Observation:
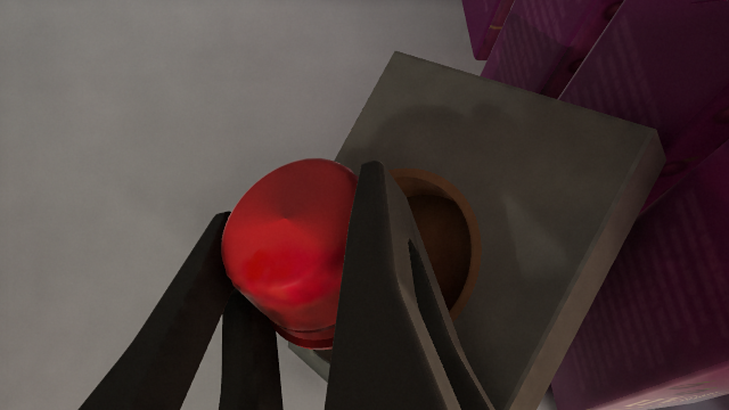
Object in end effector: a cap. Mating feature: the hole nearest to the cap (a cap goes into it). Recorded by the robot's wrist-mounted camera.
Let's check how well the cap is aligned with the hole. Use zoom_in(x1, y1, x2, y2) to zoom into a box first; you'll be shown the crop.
zoom_in(190, 60, 540, 410)
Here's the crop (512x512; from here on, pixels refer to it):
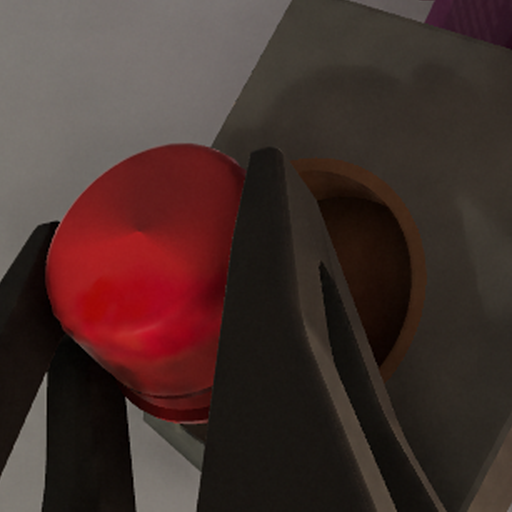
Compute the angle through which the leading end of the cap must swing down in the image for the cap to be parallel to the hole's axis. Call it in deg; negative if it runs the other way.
-14
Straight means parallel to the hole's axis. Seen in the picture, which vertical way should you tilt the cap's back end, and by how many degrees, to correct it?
Down, 14°
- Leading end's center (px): (215, 314)
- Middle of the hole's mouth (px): (292, 289)
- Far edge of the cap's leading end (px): (139, 275)
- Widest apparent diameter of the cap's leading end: 238 px
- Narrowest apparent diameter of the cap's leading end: 181 px
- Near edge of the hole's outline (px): (397, 339)
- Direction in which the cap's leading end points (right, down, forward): [0.42, 0.55, 0.72]
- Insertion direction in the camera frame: [0.49, 0.32, 0.81]
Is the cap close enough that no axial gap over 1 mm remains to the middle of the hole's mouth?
No
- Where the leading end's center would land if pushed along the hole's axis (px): (272, 339)
